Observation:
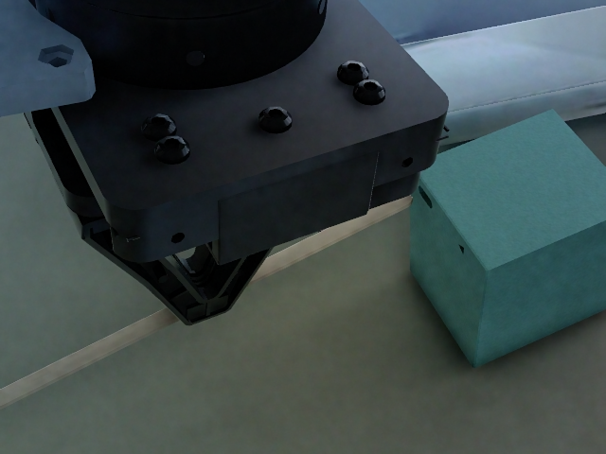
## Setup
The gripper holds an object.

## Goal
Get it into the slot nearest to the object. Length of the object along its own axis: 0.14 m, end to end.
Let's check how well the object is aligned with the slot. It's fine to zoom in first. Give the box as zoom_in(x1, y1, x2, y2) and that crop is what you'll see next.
zoom_in(330, 120, 490, 280)
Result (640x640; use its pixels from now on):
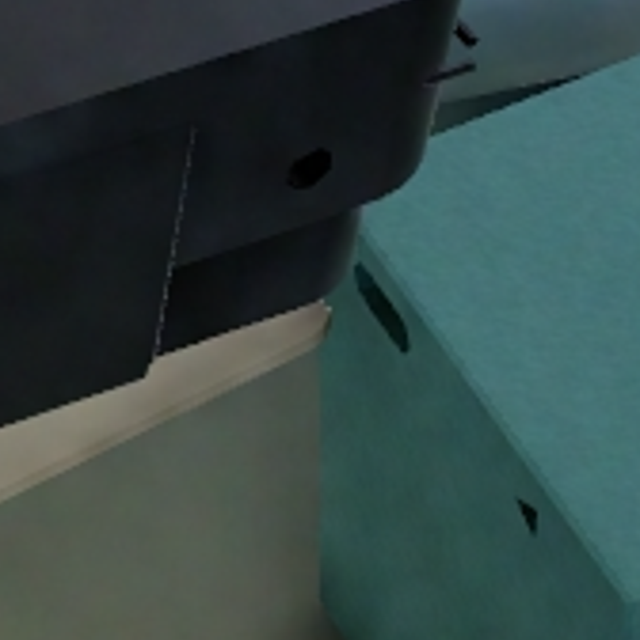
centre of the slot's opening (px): (381, 308)
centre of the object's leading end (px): (326, 304)
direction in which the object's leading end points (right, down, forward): [0.88, -0.43, 0.20]
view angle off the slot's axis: 71°
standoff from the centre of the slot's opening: 2 mm
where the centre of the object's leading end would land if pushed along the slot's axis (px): (346, 296)
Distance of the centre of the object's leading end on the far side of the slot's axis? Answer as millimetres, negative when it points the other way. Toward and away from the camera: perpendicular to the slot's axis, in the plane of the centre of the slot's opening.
6
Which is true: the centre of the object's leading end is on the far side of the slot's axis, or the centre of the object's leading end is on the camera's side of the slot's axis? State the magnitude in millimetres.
far side, 6 mm
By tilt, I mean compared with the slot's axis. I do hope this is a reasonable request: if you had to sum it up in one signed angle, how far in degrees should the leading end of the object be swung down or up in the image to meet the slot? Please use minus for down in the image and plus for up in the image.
-4°
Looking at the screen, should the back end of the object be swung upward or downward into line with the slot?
upward
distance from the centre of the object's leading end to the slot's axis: 7 mm
